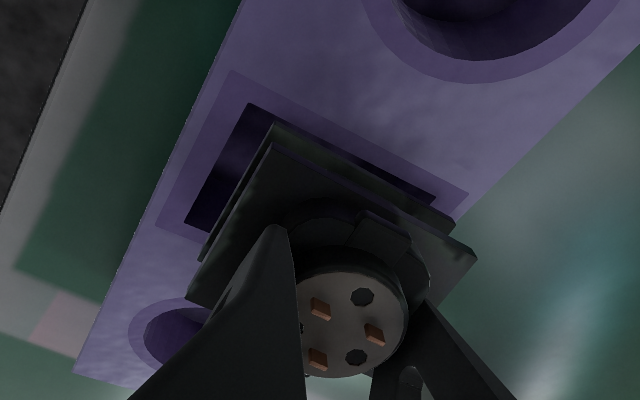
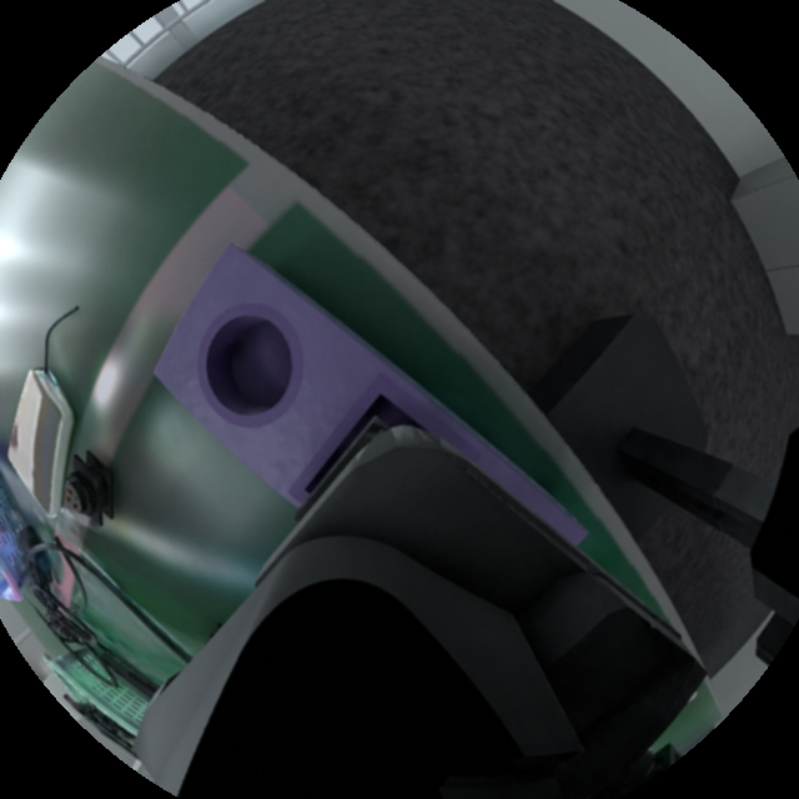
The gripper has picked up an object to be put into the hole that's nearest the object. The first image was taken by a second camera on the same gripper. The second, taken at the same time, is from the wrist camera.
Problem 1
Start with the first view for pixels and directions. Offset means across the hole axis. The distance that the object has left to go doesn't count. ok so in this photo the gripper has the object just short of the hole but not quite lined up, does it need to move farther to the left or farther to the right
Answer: farther to the left
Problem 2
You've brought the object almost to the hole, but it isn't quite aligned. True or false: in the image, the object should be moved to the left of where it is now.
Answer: True
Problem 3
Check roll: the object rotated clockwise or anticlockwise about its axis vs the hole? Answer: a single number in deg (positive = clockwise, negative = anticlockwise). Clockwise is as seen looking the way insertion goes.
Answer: +1
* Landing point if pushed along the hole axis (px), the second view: (375, 487)
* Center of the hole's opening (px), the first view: (306, 210)
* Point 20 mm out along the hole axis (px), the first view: (302, 265)
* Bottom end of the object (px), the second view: (373, 495)
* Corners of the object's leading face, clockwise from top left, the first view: (274, 119), (452, 217), (365, 328), (198, 252)
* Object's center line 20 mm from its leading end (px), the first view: (331, 280)
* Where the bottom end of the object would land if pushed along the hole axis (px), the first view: (325, 215)
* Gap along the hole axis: 0.8 cm
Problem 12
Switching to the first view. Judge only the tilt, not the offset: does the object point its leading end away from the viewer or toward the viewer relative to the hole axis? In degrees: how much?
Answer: 14° away
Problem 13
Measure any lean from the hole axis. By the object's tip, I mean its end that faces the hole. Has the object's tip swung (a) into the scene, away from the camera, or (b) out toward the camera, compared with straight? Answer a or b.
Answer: a
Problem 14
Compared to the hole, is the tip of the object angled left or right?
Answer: Left.
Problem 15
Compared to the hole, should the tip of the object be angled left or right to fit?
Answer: Right.
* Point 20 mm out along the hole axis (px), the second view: (376, 497)
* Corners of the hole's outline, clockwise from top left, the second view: (380, 393), (463, 459), (382, 545), (304, 489)
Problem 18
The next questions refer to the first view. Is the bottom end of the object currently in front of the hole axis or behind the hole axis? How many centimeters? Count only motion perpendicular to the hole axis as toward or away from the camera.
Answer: 0.1 cm behind
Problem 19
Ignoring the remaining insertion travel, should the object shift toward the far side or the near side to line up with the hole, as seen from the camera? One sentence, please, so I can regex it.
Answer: It should shift toward the near side.
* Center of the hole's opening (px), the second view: (381, 476)
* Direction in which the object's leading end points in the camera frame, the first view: [-0.05, -0.43, 0.90]
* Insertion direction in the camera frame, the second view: [0.02, -0.13, 0.99]
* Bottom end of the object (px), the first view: (325, 235)
